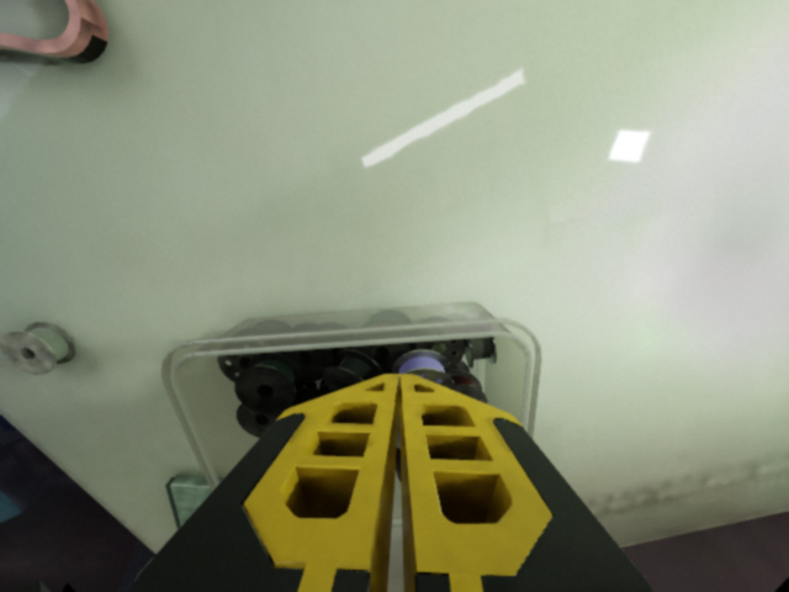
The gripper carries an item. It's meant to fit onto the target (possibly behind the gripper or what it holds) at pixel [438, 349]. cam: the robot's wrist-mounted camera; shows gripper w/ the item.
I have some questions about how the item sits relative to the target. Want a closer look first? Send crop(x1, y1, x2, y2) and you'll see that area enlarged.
crop(330, 290, 490, 450)
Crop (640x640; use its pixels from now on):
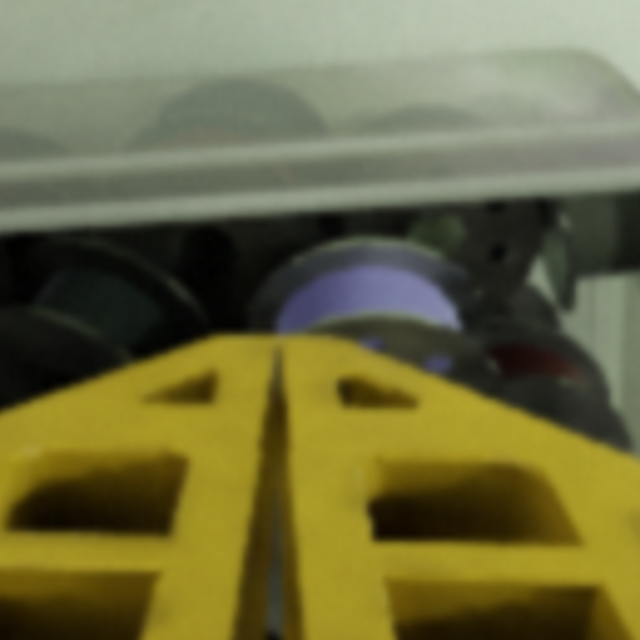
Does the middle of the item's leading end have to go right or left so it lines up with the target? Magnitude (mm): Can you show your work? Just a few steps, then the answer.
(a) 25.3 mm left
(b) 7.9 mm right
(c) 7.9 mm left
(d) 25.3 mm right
Leading end at (366, 326), target at (436, 236)
Gap along the axis ≈ 13.6 mm
Pushed straight on, it lands at (355, 244)
Its miss has a component of 80.8 px left
Scale that way ≈ 10.19 px/mm
Offset = 80.8 / 10.19 = 7.9 mm
So: b
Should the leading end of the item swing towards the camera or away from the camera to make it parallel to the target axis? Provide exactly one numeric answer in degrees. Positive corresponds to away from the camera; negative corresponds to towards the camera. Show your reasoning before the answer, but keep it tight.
Leading end at (366, 326)
10 mm back along its center line: (375, 418)
If it were straight, that would be at (375, 400)
The difference has a component of 19.1 px away from the camera
At about 10.07 px/mm, that's 19.1 / 10.07 = 1.9 mm
Its rear end leans asin(1.9 / 10) = 11° that way, so its leading end points towards the camera
So: 11
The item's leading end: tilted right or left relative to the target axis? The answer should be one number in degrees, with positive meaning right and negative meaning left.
2
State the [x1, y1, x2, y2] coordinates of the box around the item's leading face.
[248, 239, 485, 405]
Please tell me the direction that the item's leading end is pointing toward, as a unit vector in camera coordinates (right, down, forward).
[0.00, -0.53, 0.85]
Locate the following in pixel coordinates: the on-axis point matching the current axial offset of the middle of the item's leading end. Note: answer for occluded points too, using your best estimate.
(456, 318)
